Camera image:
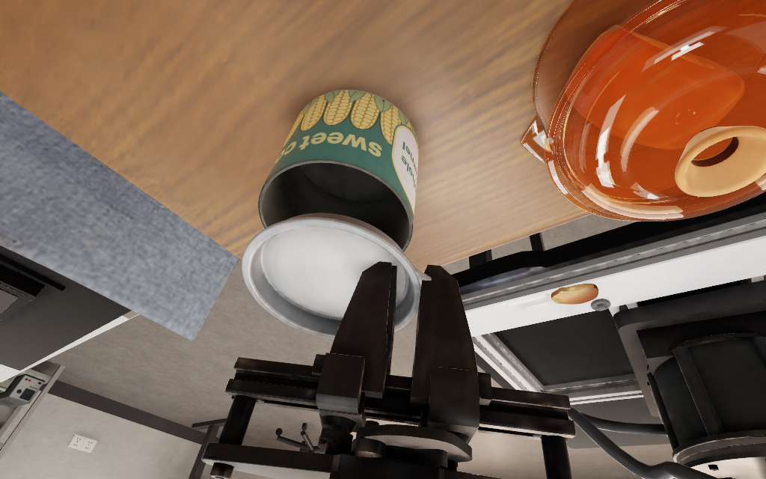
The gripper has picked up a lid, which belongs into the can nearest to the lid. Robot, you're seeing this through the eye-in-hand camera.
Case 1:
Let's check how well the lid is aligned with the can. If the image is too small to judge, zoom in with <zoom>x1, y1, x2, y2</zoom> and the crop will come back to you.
<zoom>220, 90, 490, 360</zoom>
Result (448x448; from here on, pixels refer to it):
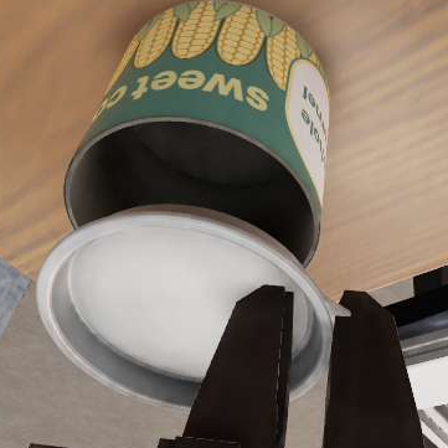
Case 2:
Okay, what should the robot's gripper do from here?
Tilt the lid's rear end 5 degrees further from the camera, pivoting on its leading end. Shift the lid 5.0 mm to the left and 2.4 mm nearer to the camera. Then push it straight in.
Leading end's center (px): [192, 303]
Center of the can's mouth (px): [192, 222]
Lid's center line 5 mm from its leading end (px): [187, 319]
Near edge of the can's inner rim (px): [214, 127]
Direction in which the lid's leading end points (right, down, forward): [0.12, -0.67, 0.73]
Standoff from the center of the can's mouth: 22.6 mm
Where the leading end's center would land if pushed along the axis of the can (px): [209, 233]
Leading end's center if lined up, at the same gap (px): [172, 292]
